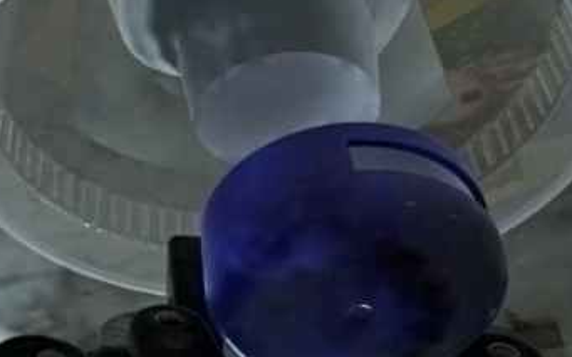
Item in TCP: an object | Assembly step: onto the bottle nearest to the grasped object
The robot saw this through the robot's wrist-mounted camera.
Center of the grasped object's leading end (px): (338, 226)
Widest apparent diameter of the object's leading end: 283 px
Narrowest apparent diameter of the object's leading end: 190 px
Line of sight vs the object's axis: 48 deg
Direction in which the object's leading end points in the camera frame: [0.01, -0.61, 0.79]
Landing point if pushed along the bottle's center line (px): (315, 110)

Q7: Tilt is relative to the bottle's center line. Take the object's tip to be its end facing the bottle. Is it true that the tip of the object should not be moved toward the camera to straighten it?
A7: No

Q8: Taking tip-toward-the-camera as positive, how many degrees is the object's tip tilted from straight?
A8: -11 degrees

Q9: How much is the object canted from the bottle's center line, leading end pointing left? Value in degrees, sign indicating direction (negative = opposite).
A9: 2
